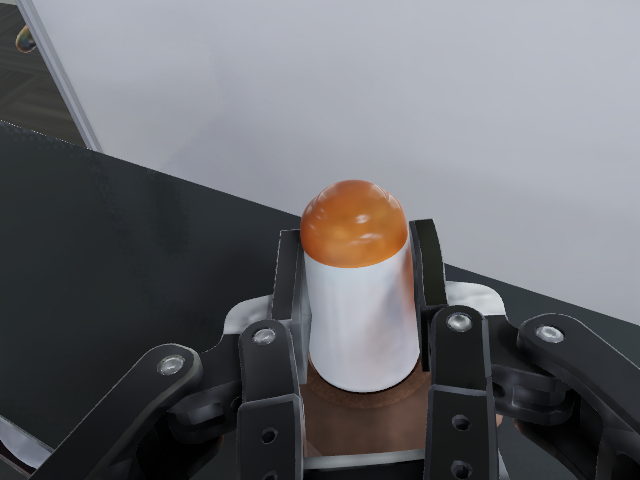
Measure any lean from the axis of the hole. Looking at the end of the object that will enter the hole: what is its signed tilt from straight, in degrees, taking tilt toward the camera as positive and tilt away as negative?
9.6°
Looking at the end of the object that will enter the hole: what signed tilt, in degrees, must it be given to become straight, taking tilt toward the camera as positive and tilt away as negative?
-9.6°
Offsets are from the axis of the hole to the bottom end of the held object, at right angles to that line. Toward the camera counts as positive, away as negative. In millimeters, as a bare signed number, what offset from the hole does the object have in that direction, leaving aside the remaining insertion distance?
7.4
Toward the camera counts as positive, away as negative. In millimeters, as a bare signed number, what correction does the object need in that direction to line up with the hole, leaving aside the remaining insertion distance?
-7.4
